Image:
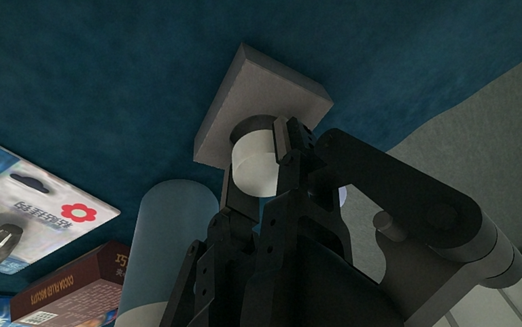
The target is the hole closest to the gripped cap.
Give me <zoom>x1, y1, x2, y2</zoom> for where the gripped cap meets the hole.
<zoom>200, 90, 310, 200</zoom>
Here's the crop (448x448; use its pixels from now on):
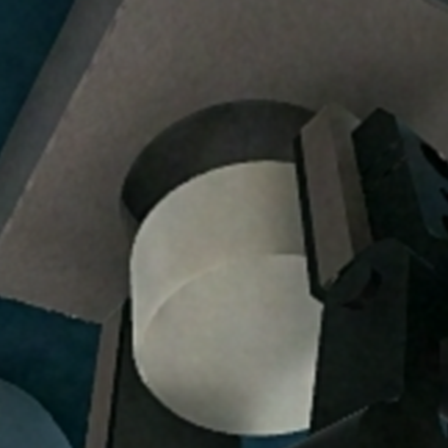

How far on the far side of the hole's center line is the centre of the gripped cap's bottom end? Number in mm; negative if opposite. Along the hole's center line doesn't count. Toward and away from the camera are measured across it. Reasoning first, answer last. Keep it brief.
Leading end at (257, 263), hole at (244, 205)
Gap along the axis ≈ 15.9 mm
Pushed straight in, it lands at (242, 195)
Its miss has a component of 10.9 px toward the camera
Scale that way ≈ 5.05 px/mm
Offset = 10.9 / 5.05 = 2.2 mm
So: -2.2

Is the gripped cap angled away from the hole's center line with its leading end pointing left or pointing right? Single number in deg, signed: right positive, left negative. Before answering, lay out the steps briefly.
Leading end at (257, 263)
10 mm back along its center line: (264, 312)
If it were straight, that would be at (268, 312)
The difference has a component of 4.0 px left
At about 7.35 px/mm, that's 4.0 / 7.35 = 0.5 mm
Its tail end leans asin(0.5 / 10) = 3° that way, so its leading end points right
So: 3
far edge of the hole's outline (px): (264, 293)
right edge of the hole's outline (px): (367, 178)
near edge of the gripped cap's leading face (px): (235, 164)
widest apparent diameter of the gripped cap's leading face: 252 px
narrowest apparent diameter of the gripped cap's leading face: 187 px
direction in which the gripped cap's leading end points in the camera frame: [-0.09, -0.69, 0.72]
